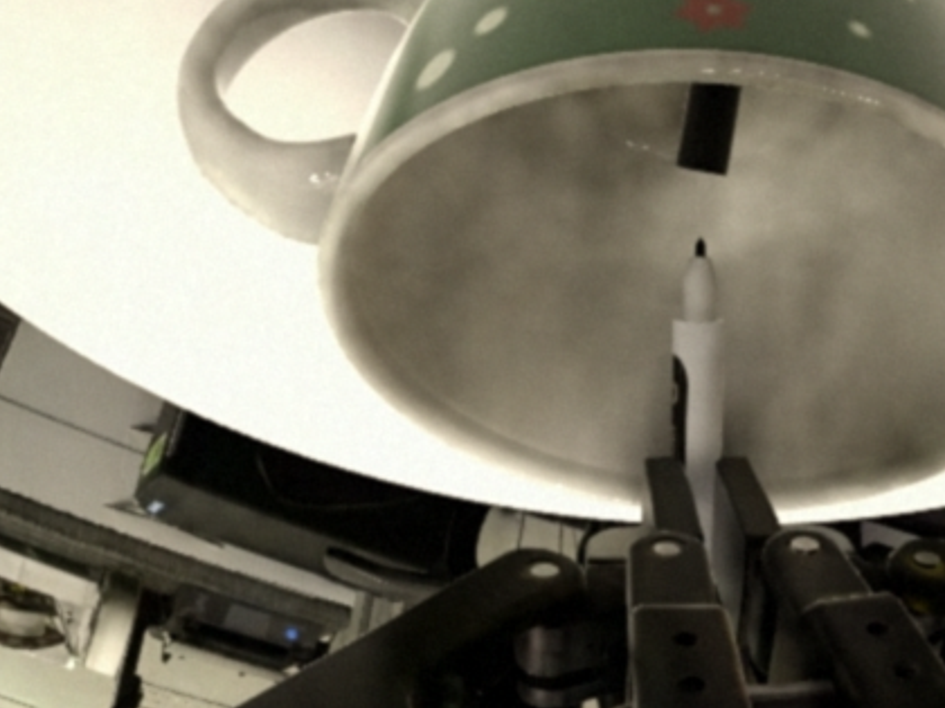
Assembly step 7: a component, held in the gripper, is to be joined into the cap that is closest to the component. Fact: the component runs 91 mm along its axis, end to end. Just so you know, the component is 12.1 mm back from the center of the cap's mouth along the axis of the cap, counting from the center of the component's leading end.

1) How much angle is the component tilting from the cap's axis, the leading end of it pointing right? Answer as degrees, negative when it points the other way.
-10

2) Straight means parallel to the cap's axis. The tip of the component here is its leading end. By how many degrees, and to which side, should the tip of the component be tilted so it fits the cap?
10° to the right
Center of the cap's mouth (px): (700, 171)
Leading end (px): (700, 236)
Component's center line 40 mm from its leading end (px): (695, 442)
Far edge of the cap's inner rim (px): (700, 172)
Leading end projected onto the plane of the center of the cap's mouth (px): (712, 173)
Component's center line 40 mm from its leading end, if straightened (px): (662, 435)
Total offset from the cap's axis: 2.2 mm
